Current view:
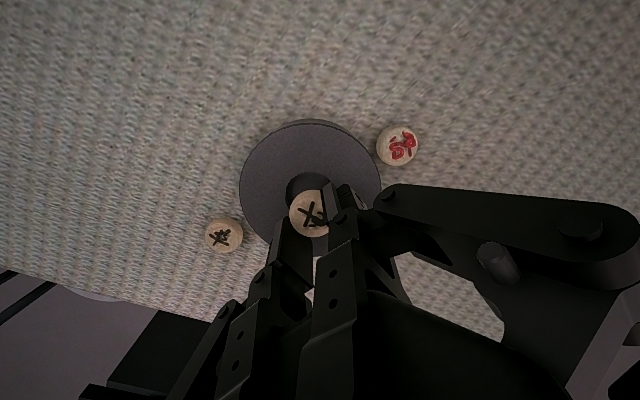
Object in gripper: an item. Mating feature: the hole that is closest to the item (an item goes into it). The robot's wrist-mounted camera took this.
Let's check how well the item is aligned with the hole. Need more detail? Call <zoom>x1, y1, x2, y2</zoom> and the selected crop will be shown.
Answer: <zoom>250, 160, 350, 260</zoom>
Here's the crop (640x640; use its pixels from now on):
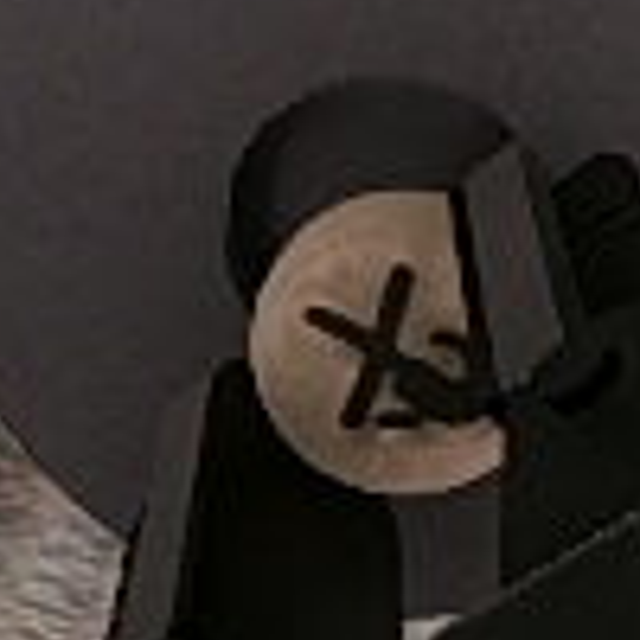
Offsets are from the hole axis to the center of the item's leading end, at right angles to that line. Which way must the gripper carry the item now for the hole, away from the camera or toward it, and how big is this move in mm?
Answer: Toward the camera, 2.7 mm.
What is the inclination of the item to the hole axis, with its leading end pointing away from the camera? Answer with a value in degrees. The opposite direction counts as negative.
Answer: -4
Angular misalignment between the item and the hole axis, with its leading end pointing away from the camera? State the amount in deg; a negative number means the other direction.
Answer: -4
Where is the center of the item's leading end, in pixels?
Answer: [404, 313]
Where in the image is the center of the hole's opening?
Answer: [386, 234]
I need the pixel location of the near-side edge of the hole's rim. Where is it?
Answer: [394, 75]
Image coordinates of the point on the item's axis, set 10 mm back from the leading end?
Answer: [406, 370]
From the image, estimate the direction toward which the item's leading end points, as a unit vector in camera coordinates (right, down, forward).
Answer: [-0.05, -0.42, 0.90]
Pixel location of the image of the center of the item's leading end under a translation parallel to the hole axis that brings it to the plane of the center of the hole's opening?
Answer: [405, 263]
